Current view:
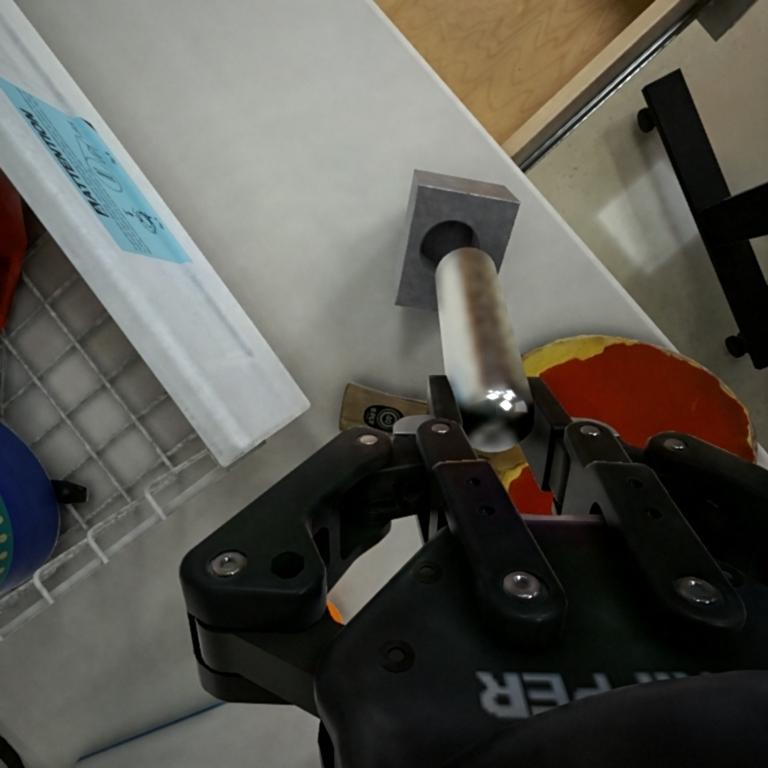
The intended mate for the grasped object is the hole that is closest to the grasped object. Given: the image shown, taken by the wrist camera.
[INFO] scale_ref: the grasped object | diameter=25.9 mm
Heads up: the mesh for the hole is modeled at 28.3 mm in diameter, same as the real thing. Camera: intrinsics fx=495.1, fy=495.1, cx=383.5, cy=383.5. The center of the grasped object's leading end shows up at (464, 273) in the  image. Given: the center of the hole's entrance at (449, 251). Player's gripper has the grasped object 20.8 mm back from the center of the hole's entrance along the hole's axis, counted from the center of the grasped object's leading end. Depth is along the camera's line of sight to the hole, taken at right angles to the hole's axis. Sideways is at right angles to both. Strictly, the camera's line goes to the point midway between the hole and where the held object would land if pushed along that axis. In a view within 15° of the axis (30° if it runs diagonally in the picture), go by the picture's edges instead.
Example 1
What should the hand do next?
Swing the grasped object's tail end 5 deg right and 9 deg closer to the camera, pivoting on its leading end. Shift the grasped object 3.0 mm left and 4.6 mm closer to the camera. Then guide it straight in.

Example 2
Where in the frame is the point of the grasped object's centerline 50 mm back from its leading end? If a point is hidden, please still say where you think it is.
(478, 345)

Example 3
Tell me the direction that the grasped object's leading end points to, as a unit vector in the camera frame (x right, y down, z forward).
[0.02, -0.68, 0.73]

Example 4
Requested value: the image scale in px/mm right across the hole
2.2
